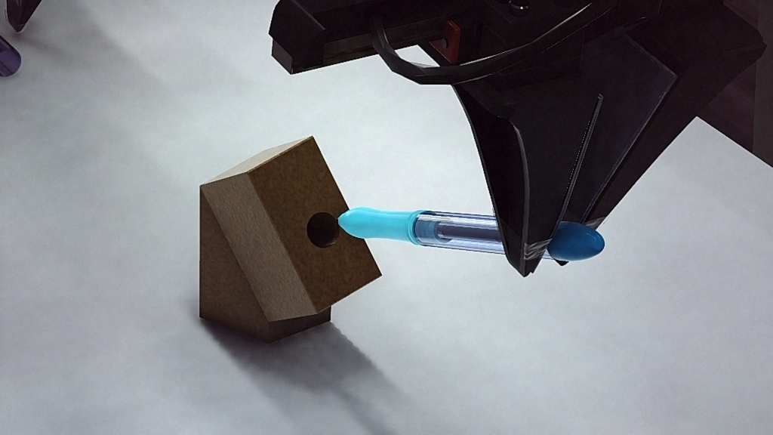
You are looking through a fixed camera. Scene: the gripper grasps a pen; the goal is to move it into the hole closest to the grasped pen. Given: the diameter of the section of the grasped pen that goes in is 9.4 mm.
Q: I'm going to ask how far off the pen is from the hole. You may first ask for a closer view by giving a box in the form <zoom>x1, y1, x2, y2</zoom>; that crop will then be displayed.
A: <zoom>280, 170, 410, 300</zoom>
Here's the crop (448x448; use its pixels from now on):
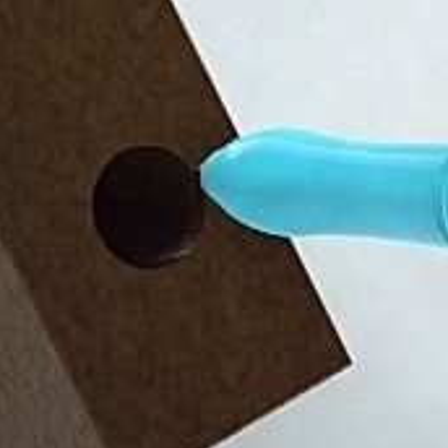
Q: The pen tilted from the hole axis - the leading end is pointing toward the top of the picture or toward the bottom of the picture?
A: Up
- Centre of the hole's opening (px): x=148, y=207
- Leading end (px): x=192, y=173
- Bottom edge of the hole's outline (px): x=162, y=268
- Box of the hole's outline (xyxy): [92, 146, 204, 269]
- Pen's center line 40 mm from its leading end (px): x=418, y=193
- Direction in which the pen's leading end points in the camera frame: [-0.50, -0.04, 0.87]
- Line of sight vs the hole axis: 27 degrees
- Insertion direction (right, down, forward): [-0.46, 0.10, 0.88]
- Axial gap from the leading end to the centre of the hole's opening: 11 mm
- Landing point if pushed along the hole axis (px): x=139, y=185
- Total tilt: 9 degrees
